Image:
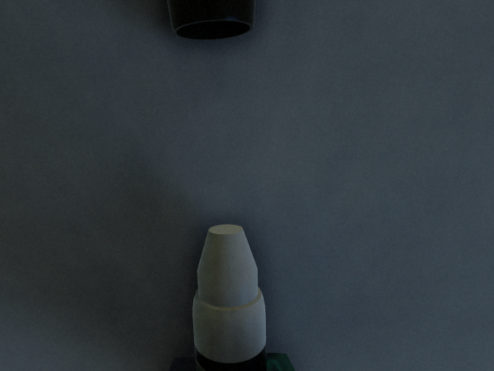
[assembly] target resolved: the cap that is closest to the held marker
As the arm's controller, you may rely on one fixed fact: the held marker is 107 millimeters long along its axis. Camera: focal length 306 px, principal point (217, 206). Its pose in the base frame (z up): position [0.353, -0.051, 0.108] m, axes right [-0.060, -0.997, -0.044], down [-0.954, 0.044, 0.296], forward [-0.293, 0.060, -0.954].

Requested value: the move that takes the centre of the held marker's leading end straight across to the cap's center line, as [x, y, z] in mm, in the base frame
[0.0, 0.3, -2.2]

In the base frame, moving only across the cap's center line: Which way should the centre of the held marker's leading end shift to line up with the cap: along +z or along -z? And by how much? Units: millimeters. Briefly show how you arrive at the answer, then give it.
Move right ≈ -0.2 mm, along [0.00, -1.00, -0.04]
Move farther from the camera ≈ 2.3 mm, along [0.01, 0.04, -1.00]
z: -0.2 × -0.04 + 2.3 × -1.0 = -2.3 mm
So: 2.3 mm -z

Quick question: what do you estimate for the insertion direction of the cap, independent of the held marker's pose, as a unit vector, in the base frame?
[1.00, 0.00, 0.01]

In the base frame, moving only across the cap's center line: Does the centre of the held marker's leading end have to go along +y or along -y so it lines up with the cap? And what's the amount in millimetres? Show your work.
Move right ≈ -0.2 mm, along [0.00, -1.00, -0.04]
Move farther from the camera ≈ 2.3 mm, along [0.01, 0.04, -1.00]
y: -0.2 × -1.0 + 2.3 × 0.04 = 0.3 mm
So: 0.3 mm +y

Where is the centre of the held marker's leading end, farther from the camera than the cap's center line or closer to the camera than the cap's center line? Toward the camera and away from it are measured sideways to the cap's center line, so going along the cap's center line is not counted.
closer

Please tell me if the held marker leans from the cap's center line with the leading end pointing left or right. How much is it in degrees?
1° right

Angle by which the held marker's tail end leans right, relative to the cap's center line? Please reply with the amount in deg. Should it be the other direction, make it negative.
-1

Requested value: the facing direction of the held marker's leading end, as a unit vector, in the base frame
[1.00, -0.01, -0.08]

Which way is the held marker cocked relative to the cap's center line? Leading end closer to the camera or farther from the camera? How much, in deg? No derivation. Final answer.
5° farther

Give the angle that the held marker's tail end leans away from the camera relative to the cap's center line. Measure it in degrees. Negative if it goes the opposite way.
-5
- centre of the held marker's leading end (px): (225, 229)
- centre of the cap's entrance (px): (213, 30)
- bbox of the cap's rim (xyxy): [176, 20, 250, 39]
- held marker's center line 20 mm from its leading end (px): (228, 306)
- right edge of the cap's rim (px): (250, 28)
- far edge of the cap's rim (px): (213, 39)
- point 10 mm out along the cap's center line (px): (216, 84)
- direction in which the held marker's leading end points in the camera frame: [-0.04, -0.98, -0.21]
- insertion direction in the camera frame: [-0.06, -0.95, -0.30]
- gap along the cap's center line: 41.4 mm
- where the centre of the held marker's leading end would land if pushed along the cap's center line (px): (214, 28)
